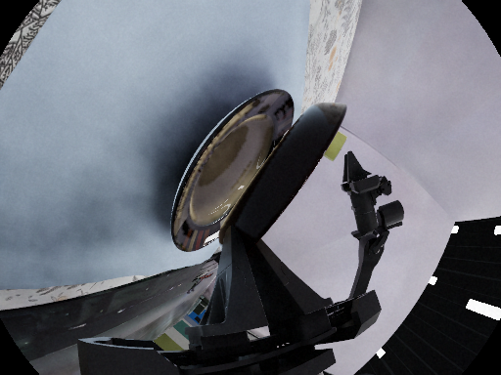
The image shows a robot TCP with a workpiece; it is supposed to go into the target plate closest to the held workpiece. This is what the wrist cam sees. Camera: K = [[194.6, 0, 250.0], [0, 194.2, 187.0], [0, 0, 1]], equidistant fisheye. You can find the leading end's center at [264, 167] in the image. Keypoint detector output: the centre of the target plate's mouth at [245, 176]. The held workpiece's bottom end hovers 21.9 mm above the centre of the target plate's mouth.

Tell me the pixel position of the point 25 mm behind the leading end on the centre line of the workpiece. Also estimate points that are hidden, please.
[284, 181]
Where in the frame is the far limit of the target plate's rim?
[262, 185]
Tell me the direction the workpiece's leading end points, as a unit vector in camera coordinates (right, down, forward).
[-0.80, -0.59, 0.05]
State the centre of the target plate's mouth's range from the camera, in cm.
23.6 cm
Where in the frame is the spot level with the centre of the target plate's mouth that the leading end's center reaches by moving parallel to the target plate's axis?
[247, 156]
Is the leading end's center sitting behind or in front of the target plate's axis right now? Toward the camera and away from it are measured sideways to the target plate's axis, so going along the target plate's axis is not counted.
In front
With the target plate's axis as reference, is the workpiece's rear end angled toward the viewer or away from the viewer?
Away
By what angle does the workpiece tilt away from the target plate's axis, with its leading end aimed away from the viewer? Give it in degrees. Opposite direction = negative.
-12
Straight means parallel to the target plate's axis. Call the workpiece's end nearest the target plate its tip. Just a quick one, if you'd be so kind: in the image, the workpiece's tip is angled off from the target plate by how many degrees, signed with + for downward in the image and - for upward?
-2°
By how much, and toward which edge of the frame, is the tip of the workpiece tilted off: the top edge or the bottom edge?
2° toward the top edge
